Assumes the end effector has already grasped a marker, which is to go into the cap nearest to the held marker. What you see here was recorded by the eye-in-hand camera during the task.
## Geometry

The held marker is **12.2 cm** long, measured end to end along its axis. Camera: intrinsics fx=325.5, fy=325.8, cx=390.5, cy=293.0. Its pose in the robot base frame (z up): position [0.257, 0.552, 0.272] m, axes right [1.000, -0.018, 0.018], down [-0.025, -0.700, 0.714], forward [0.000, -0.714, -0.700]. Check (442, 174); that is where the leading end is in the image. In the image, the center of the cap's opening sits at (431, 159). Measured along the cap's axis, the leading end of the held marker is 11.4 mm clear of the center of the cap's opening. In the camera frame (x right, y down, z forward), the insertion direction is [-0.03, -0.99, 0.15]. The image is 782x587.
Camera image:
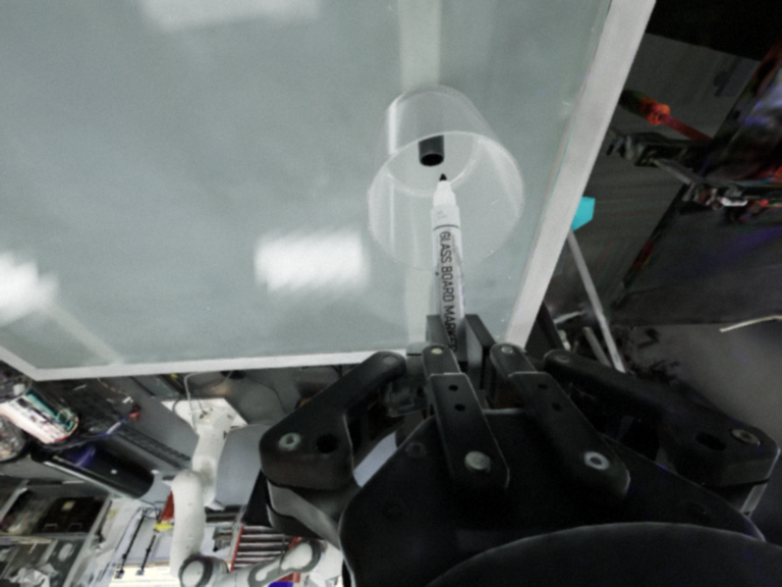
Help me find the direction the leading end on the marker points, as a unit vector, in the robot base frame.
[0.02, 0.48, -0.88]

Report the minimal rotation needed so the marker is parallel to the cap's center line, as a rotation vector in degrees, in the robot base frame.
[7, 1, 1]

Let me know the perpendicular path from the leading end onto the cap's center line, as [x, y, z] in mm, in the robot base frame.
[-5.6, -2.8, -2.0]

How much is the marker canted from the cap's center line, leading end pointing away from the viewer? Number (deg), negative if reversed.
+7.0

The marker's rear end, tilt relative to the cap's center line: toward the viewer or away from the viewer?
toward

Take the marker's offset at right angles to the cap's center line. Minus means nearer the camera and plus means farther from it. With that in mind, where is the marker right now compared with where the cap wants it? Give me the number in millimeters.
-2.5 mm

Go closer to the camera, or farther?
Farther.

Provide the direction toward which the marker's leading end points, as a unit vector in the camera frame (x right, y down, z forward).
[-0.01, -0.96, 0.27]

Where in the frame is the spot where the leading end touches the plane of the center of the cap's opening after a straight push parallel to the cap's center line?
(441, 156)
